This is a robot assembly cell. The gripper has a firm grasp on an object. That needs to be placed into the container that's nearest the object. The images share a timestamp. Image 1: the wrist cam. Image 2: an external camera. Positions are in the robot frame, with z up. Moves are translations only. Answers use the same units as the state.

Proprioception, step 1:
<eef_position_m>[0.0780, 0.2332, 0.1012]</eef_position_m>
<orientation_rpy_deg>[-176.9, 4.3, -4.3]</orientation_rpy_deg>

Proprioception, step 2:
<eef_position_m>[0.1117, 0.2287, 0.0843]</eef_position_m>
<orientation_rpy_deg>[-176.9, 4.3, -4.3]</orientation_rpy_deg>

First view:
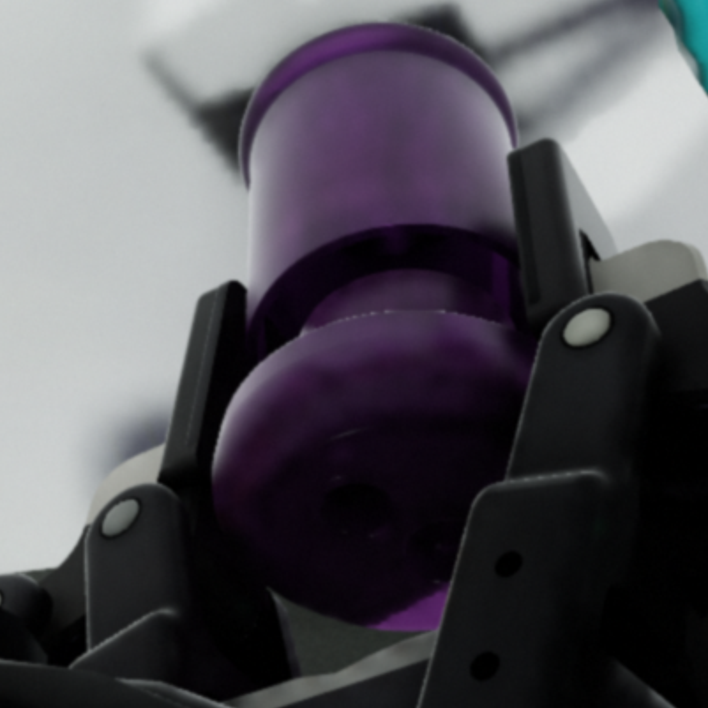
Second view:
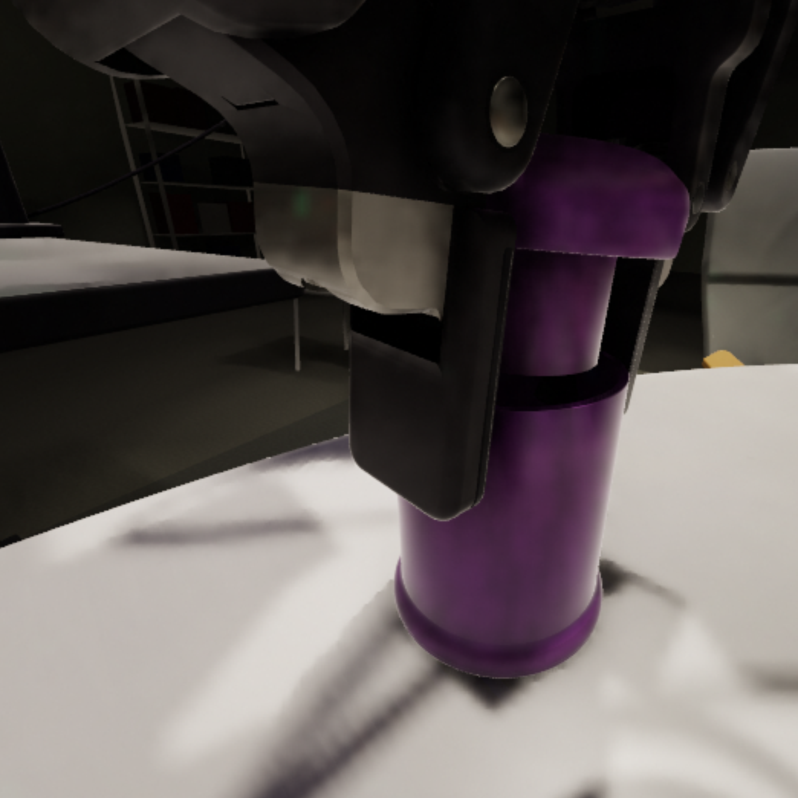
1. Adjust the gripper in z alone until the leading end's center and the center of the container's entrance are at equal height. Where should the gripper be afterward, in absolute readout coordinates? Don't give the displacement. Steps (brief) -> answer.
Now at [0.1117, 0.2287, 0.0843]
Move by [0.0000, 0.0000, -0.0031]
x: 0.1117 + 0.0000 = 0.1117
y: 0.2287 + 0.0000 = 0.2287
z: 0.0843 - 0.0031 = 0.0812
Answer: [0.1117, 0.2287, 0.0812]
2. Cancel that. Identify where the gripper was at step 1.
[0.0780, 0.2332, 0.1012]
